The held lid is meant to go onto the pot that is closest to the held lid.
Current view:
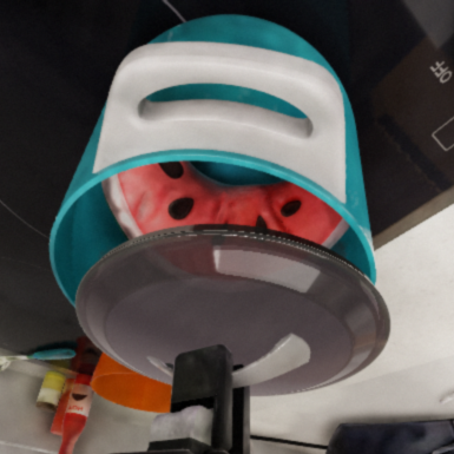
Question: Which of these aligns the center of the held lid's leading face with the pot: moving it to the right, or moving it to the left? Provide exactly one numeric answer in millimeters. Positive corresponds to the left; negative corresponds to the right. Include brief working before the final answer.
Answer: Leading end at [225, 335], pot at [202, 291]
Gap along the axis ≈ 6.4 mm
Pushed straight on, it lands at [226, 321]
Its miss has a component of 27.0 px to the right
Scale that way ≈ 2.65 px/mm
Offset = 27.0 / 2.65 = 10.2 mm
Final answer: 10.2

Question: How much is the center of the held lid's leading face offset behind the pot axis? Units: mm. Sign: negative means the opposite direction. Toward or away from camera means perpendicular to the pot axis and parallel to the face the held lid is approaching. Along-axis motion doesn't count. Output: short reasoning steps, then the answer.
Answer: Leading end at [225, 335], pot at [202, 291]
Gap along the axis ≈ 6.4 mm
Pushed straight on, it lands at [226, 321]
Its miss has a component of 27.0 px away from the viewer
Scale that way ≈ 1.55 px/mm
Offset = 27.0 / 1.55 = 17.4 mm
Final answer: 17.4

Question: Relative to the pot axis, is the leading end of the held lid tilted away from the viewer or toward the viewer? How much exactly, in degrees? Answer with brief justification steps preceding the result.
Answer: Leading end at [225, 335]
10 mm back along its center line: [222, 357]
If it were straight, that would be at [223, 357]
The difference has a component of 0.2 px away from the viewer
At about 1.18 px/mm, that's 0.2 / 1.18 = 0.2 mm
Its back end leans asin(0.2 / 10) = 1° that way, so its leading end points toward the viewer
Final answer: toward, 1 deg
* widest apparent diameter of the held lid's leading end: 301 px
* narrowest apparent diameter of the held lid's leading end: 161 px
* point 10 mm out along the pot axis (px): [199, 315]
